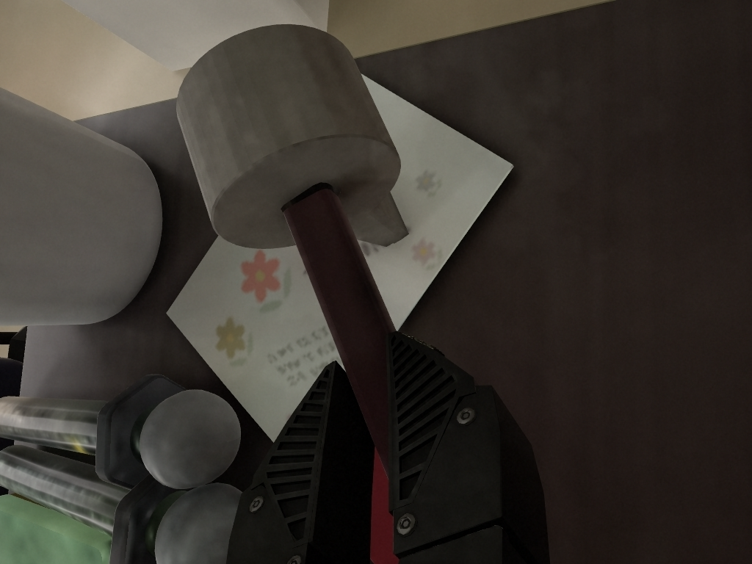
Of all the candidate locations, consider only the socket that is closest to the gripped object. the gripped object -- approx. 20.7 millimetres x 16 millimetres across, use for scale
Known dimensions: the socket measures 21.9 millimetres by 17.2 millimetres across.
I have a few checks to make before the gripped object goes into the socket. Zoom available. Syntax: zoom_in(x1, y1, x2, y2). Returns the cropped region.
zoom_in(130, 160, 390, 420)
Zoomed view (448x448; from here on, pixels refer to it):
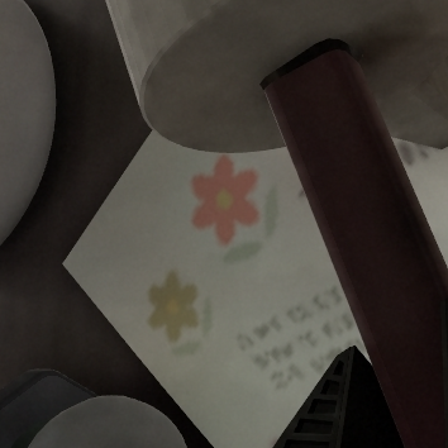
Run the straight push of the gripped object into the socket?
Not yet. Twist the gripped object 9 deg counterclockwise, as seen from its rear end. Then slide it straight in.
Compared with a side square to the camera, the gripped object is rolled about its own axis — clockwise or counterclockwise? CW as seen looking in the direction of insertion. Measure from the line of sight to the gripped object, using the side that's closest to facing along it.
Counterclockwise
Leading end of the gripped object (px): [313, 78]
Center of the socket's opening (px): [312, 70]
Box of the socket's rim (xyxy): [260, 38, 362, 99]
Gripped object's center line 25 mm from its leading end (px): [353, 175]
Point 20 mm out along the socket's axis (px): [342, 146]
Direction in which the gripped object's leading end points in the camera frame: [-0.38, -0.89, 0.25]
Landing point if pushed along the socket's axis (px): [309, 70]
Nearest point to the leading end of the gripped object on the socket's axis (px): [315, 78]
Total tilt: 2 deg
